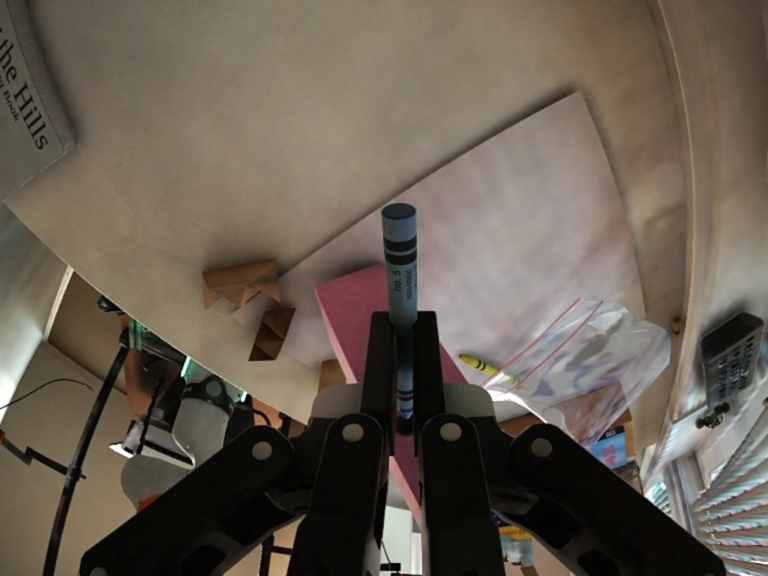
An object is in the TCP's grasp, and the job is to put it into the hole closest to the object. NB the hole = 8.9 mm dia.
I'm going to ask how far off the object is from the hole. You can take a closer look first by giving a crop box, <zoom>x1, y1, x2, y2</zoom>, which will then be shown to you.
<zoom>350, 340, 450, 440</zoom>
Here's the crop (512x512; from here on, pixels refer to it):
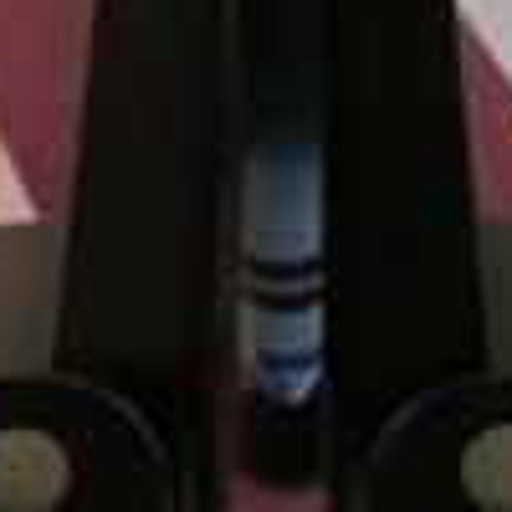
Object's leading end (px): [289, 392]
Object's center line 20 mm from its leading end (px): [285, 256]
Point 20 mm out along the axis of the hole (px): [285, 333]
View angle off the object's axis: 29°
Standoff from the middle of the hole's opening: 9.4 mm
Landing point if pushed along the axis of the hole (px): [290, 436]
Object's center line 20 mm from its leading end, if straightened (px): [286, 278]
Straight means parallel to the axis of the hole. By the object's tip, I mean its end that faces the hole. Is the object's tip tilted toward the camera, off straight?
Yes.
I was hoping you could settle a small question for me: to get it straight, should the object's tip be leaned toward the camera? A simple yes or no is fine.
No
